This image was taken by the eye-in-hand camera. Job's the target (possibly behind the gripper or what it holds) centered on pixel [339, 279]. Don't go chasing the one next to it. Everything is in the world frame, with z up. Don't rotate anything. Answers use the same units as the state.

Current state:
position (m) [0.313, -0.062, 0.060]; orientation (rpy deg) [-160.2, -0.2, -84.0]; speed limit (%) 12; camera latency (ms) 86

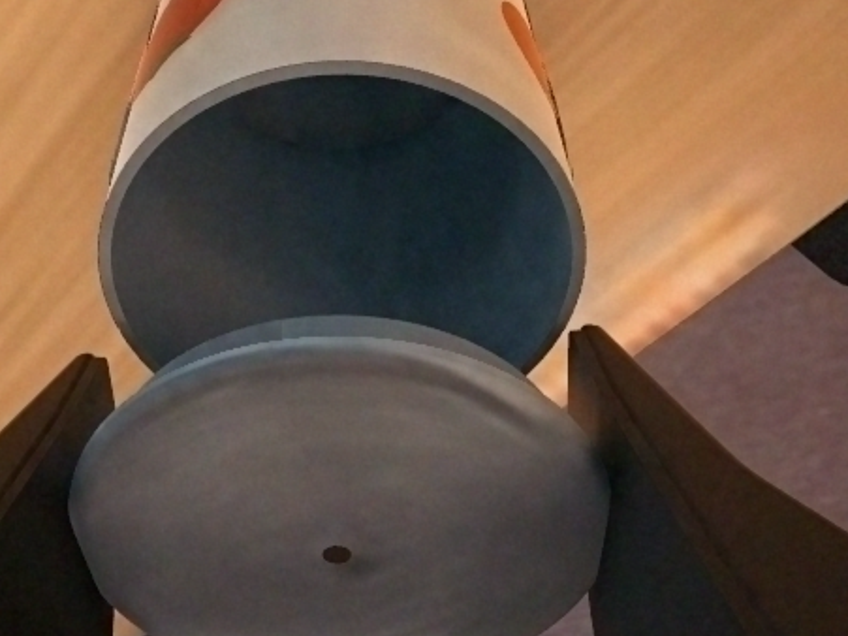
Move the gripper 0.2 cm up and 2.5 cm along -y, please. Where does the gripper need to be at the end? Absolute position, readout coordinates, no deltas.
[0.313, -0.087, 0.062]
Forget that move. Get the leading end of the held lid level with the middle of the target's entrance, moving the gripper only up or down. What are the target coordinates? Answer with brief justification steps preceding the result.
Now at [0.313, -0.062, 0.060]
Move by [0.000, 0.000, -0.014]
x: 0.313 + 0.000 = 0.313
y: -0.062 + 0.000 = -0.062
z: 0.060 - 0.014 = 0.046
=> [0.313, -0.062, 0.046]
